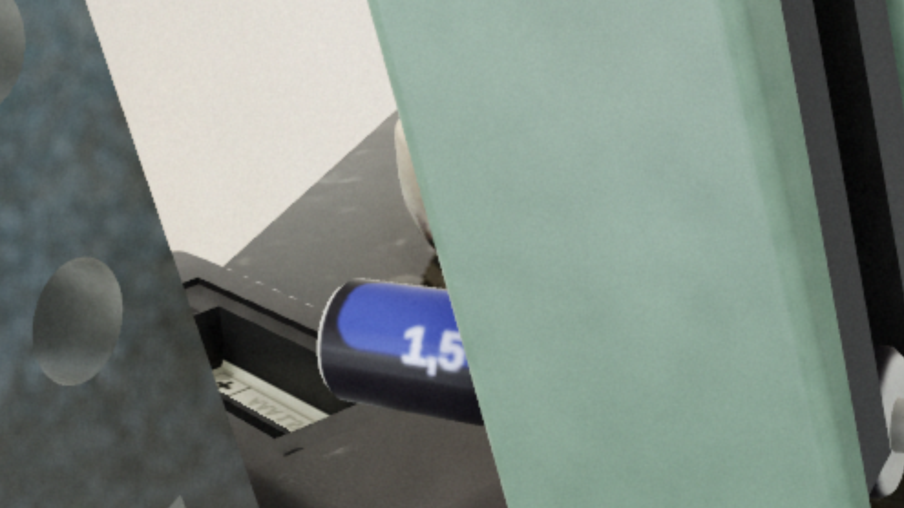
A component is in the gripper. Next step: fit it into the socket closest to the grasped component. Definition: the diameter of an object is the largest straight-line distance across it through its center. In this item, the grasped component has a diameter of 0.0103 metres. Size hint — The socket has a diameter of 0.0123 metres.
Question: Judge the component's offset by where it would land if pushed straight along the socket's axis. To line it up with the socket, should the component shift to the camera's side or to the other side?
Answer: the camera's side
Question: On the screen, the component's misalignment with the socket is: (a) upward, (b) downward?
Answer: (a) upward
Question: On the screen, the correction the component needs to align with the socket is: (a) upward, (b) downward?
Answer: (b) downward
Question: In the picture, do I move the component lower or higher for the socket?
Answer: Move it lower in the picture.
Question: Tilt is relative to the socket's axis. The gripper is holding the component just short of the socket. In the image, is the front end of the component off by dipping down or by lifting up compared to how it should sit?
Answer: down
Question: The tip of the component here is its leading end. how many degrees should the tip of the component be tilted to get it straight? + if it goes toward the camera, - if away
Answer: -3°
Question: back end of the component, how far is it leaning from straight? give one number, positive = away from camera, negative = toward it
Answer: +3°
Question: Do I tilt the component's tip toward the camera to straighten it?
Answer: No.
